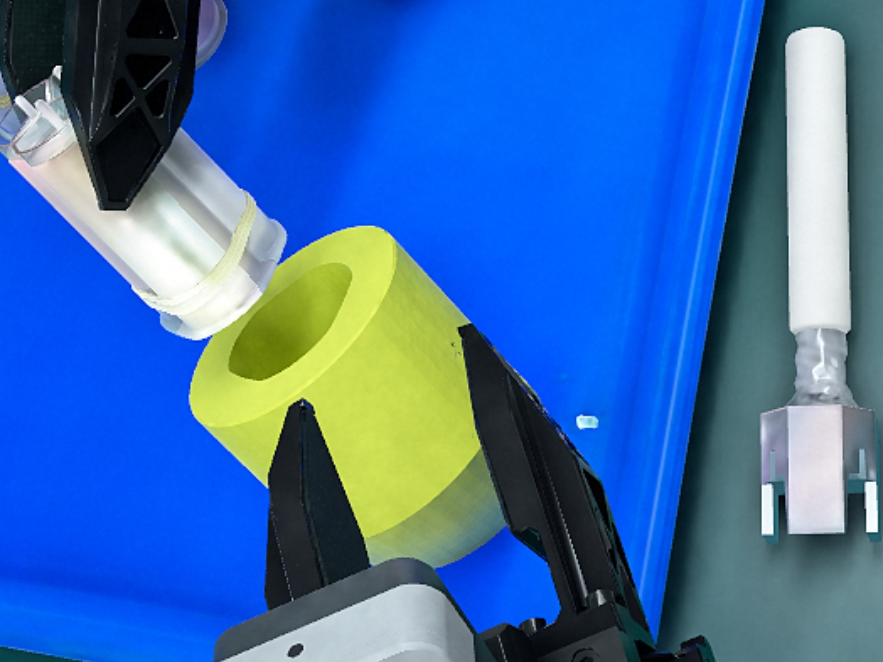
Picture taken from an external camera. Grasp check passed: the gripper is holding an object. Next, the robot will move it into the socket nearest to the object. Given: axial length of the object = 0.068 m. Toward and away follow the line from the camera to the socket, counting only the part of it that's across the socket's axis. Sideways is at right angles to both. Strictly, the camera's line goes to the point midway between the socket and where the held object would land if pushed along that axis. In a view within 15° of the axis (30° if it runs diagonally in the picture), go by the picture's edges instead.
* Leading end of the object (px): [225, 281]
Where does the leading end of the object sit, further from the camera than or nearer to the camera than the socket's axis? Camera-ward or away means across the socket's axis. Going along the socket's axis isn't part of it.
Further
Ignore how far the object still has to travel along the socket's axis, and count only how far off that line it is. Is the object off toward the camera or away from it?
away
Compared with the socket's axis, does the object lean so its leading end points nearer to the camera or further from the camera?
Further
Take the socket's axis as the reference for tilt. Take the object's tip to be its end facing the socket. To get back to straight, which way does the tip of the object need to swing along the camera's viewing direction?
Toward the camera
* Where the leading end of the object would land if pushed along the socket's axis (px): [272, 329]
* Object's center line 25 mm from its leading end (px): [159, 214]
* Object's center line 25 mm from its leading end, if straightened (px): [157, 212]
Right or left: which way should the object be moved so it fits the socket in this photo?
right
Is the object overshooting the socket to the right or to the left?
left
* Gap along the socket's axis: 18 mm
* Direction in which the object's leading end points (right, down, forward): [0.56, 0.64, 0.52]
